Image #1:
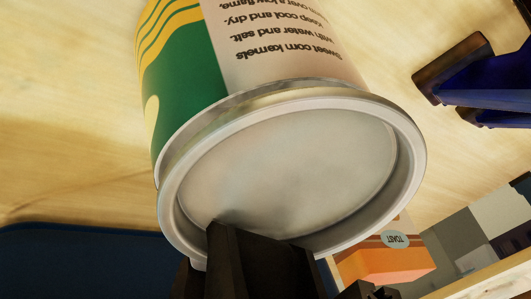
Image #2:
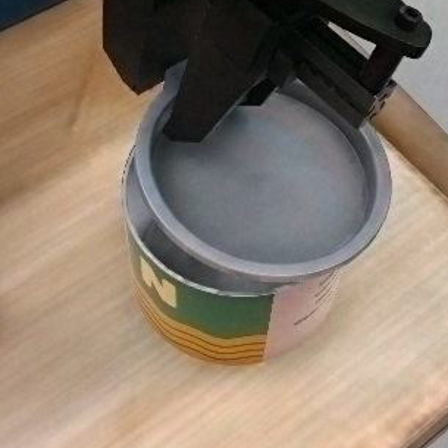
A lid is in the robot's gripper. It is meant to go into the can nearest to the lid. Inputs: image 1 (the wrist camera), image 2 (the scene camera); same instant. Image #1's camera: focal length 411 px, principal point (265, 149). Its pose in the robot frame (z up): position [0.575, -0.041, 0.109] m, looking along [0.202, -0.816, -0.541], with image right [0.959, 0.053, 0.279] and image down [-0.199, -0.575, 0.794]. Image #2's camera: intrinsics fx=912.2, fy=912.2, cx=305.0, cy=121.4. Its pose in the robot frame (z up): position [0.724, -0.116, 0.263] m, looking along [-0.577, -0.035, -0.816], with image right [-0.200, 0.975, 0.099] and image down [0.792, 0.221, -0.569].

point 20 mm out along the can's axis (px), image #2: (246, 145)
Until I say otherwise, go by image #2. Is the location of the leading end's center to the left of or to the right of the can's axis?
right
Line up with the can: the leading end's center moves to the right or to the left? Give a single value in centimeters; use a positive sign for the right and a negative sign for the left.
-0.44
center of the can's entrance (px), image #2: (242, 185)
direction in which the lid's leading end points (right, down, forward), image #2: [-0.26, 0.60, 0.76]
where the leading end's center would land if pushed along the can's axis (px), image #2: (258, 194)
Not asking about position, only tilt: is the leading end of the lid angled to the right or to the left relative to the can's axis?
left
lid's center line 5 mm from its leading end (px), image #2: (264, 168)
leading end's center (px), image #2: (259, 179)
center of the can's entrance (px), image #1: (272, 161)
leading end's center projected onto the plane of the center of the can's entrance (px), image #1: (279, 150)
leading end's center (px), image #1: (288, 175)
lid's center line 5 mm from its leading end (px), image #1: (292, 190)
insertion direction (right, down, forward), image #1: [-0.28, -0.79, 0.54]
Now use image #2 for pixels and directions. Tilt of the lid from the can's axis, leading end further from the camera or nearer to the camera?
nearer
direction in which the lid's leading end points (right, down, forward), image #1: [-0.20, -0.72, 0.67]
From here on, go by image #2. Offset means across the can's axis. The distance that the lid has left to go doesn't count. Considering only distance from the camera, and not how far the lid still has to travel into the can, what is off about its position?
It is too close to the camera
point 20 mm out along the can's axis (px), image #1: (294, 225)
